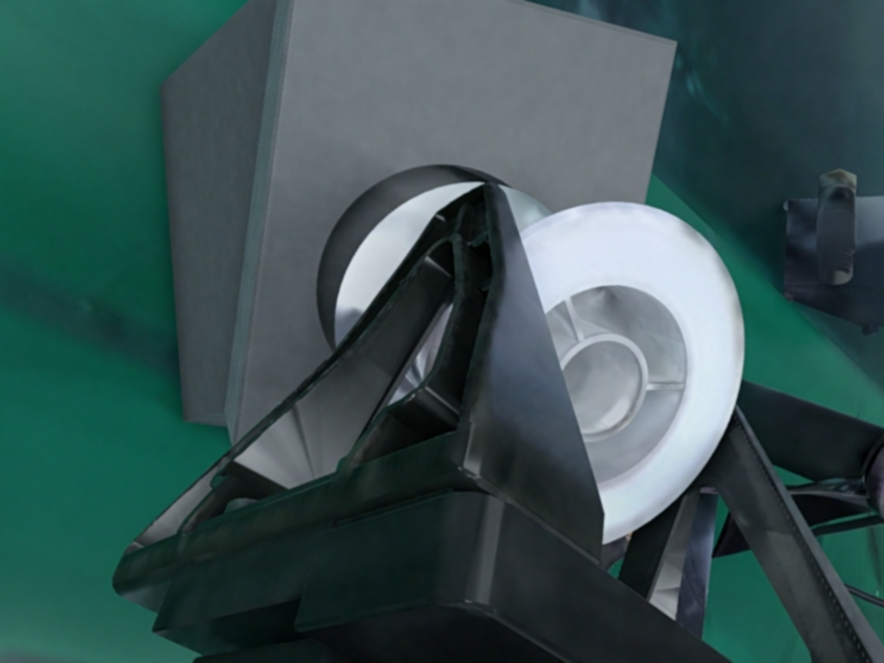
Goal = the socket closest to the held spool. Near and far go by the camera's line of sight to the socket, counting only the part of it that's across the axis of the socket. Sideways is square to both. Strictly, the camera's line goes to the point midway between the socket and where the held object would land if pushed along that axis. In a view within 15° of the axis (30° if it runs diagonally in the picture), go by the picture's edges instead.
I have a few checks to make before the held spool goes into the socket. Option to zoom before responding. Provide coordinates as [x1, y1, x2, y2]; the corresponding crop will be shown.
[260, 0, 770, 510]
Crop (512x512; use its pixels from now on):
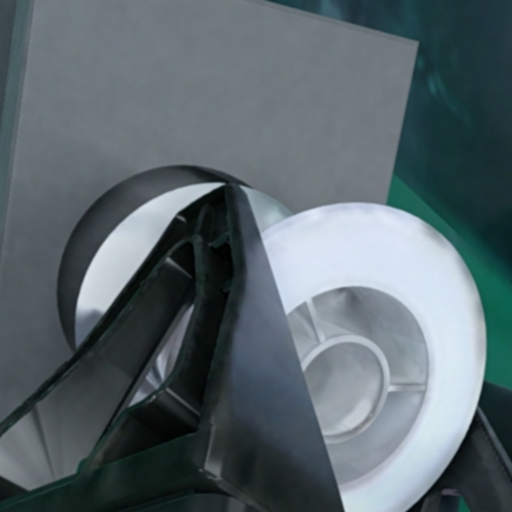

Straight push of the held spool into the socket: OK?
No. Tilt the held spool's tail end 7° closer to the camera, pivoting on its leading end. Shift the held spool 3.5 mm up in the image. Then slide it straight in.

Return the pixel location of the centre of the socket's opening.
[183, 291]

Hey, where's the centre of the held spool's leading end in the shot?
[208, 318]

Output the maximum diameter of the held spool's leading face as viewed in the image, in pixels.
271 px

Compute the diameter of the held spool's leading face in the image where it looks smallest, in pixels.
240 px

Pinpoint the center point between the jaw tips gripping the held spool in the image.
[342, 318]

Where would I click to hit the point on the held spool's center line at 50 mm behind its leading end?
[321, 385]

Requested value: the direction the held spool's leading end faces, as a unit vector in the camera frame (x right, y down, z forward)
[-0.40, -0.26, 0.88]

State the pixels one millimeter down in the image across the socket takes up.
3.7

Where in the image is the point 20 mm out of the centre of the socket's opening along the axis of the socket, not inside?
[209, 303]

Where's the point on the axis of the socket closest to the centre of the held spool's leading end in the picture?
[214, 305]

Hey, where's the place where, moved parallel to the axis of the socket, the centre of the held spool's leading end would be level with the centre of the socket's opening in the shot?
[177, 302]
